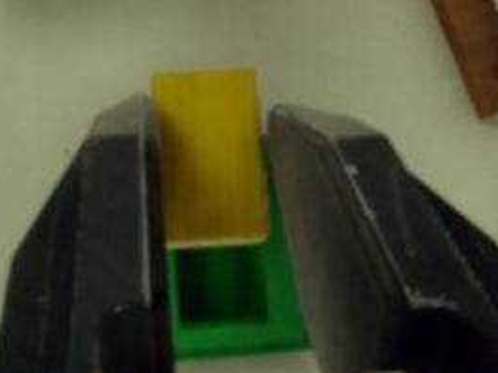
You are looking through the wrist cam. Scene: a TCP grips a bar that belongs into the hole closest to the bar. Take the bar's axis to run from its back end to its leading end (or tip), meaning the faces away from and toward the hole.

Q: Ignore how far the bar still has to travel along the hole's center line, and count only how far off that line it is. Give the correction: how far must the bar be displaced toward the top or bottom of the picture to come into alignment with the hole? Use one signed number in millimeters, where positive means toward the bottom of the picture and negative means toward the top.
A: +14.1 mm
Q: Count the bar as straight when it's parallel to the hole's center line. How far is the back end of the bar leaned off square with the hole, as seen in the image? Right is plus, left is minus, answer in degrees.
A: -5°
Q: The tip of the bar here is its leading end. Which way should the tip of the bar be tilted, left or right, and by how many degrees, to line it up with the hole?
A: Left, 5 degrees
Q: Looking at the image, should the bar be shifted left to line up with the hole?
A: No
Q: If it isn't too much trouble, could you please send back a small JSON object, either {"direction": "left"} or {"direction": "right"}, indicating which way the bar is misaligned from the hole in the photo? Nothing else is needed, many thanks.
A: {"direction": "left"}
